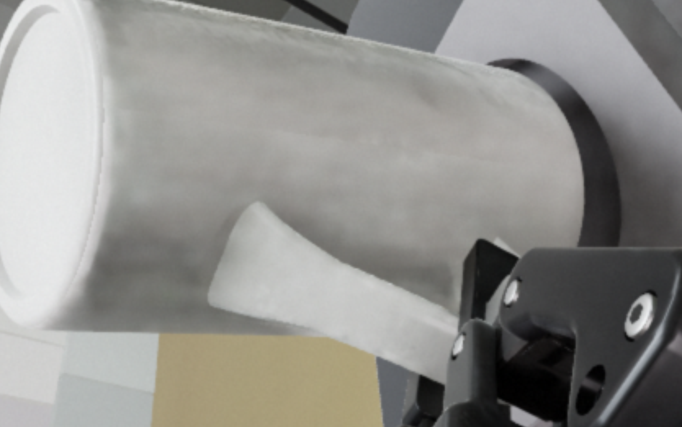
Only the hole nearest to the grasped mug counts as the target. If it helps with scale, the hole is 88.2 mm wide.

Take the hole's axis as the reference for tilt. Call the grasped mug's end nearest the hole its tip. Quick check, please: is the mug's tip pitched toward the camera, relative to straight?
No
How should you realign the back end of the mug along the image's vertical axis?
Tilt it down
